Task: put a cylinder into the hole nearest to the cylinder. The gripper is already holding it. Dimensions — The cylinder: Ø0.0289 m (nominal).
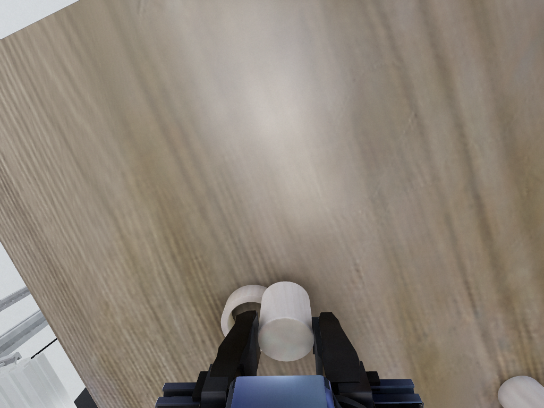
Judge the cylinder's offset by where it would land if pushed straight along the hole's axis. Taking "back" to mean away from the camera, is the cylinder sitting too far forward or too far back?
too far forward
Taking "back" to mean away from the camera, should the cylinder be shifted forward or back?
back
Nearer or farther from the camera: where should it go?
farther
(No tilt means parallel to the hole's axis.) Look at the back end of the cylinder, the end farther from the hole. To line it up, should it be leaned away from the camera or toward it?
Toward it
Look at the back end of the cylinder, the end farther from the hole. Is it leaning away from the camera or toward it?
Away
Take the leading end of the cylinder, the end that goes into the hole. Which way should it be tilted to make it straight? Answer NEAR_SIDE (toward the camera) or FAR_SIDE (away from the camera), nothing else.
FAR_SIDE
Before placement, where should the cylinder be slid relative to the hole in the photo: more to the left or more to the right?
It should be slid more to the left.
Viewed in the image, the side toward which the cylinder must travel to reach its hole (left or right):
Left
